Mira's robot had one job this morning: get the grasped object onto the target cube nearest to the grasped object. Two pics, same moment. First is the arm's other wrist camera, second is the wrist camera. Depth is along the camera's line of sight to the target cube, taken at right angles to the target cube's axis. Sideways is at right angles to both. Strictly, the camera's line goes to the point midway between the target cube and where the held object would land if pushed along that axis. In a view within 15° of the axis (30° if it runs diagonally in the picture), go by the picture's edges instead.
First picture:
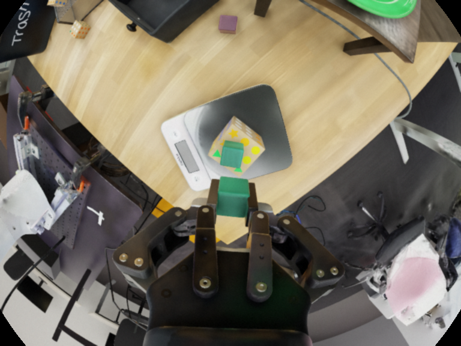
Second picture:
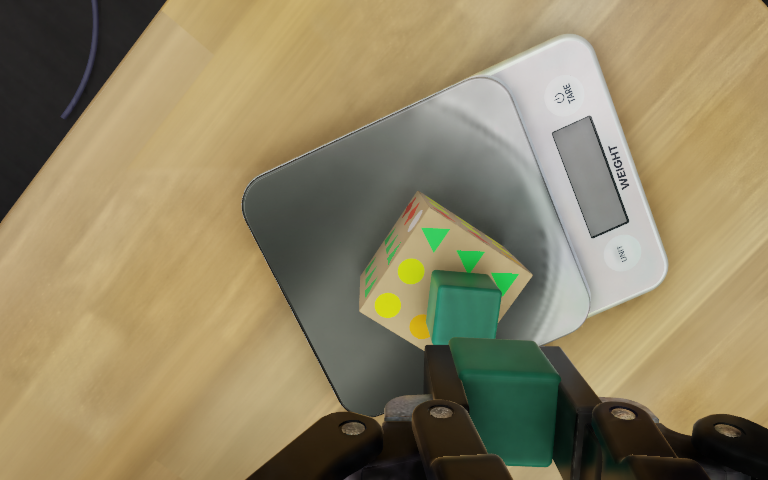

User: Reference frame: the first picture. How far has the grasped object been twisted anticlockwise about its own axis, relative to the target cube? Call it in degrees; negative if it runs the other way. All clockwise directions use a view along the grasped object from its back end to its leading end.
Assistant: +2.8

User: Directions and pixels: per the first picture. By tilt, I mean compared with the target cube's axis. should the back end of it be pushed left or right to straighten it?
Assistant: left

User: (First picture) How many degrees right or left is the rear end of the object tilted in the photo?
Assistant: 1.6° right.

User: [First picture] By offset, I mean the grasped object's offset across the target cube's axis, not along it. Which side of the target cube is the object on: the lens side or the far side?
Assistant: the far side

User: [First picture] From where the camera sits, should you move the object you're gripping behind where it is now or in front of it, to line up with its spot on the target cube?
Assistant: In front

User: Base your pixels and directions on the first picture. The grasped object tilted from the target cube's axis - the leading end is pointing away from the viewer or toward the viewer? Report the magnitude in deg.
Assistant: toward, 1.3°

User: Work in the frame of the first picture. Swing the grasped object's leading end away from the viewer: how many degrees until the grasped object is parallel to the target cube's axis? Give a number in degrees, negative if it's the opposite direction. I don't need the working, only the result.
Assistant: +1.3

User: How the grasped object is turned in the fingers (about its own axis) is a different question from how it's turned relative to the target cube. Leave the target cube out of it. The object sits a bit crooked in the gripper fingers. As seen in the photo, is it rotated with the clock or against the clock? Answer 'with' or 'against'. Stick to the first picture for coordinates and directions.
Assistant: with

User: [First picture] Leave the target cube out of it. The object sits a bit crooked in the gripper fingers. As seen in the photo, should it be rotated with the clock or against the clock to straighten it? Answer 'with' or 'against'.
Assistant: against
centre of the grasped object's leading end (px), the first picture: (232, 188)
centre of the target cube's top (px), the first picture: (231, 158)
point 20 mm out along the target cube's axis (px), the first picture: (230, 165)
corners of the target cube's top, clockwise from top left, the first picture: (222, 146), (244, 150), (240, 169), (219, 165)
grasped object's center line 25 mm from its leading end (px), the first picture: (232, 205)
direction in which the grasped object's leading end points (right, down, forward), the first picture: [0.03, -0.50, 0.86]
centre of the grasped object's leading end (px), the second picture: (488, 378)
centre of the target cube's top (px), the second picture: (467, 319)
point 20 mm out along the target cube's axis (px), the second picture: (476, 338)
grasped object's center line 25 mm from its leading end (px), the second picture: (507, 421)
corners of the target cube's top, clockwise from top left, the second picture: (439, 286), (503, 291), (494, 351), (431, 346)
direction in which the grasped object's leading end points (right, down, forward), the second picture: [0.00, -0.19, 0.98]
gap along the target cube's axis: 59.5 mm
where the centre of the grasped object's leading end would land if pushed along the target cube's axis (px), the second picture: (457, 310)
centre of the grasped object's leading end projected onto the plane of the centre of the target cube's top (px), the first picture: (234, 161)
